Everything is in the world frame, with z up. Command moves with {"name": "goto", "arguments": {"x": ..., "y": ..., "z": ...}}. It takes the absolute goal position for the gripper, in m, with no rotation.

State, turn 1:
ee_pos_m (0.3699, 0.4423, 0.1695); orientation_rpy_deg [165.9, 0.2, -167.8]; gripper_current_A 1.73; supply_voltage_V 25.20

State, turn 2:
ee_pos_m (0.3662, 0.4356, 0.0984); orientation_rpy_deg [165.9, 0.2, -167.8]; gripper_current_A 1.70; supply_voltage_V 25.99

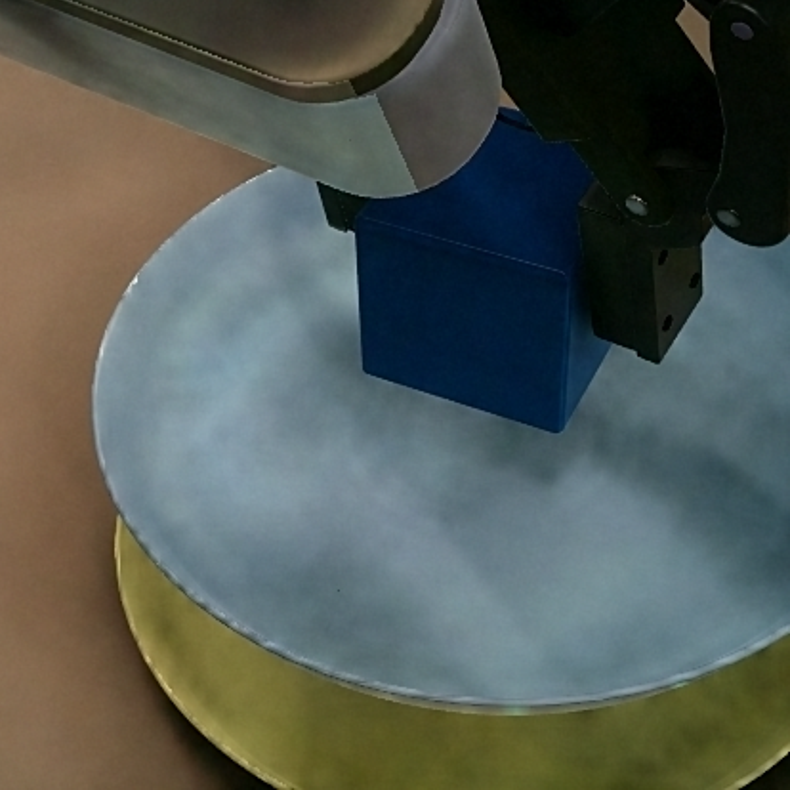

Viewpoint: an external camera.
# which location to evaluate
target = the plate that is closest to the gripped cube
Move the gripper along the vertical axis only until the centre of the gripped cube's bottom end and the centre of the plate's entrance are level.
{"name": "goto", "arguments": {"x": 0.3662, "y": 0.4356, "z": 0.0970}}

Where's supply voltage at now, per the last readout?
25.99 V
